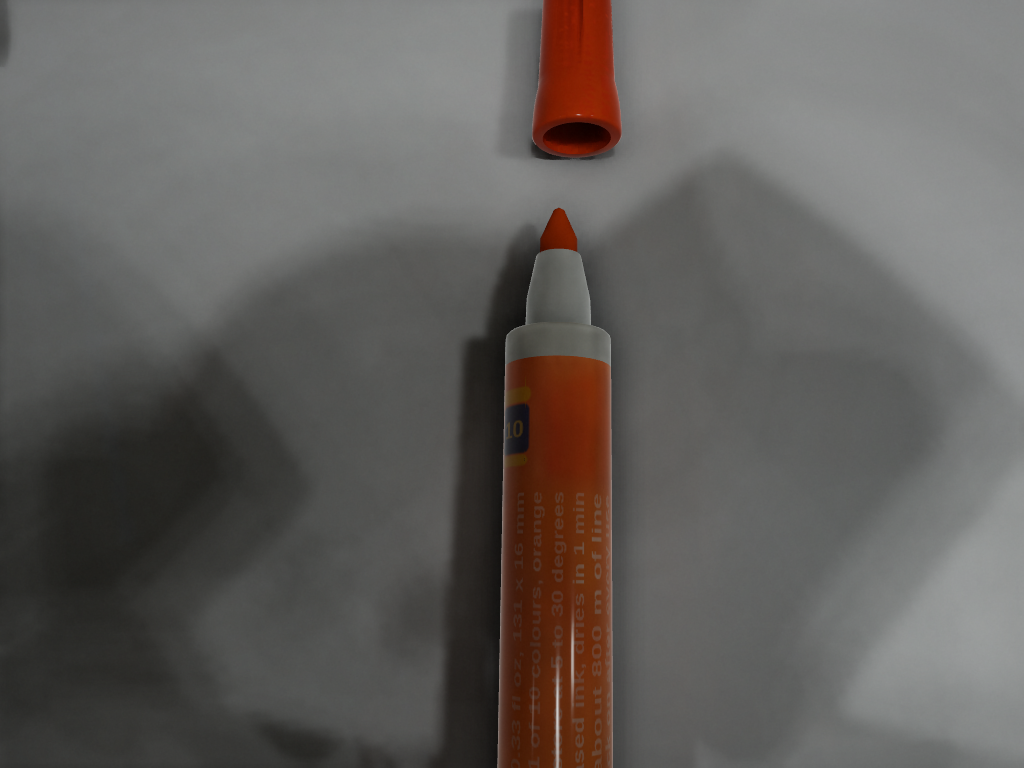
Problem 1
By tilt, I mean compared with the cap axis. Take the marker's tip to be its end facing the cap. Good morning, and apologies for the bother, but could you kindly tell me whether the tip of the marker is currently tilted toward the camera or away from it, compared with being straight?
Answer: Away
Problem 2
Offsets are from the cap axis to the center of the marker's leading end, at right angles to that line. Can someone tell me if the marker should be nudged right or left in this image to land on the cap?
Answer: It should be nudged right.
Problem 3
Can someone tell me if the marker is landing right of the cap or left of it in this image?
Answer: It's landing left of it.
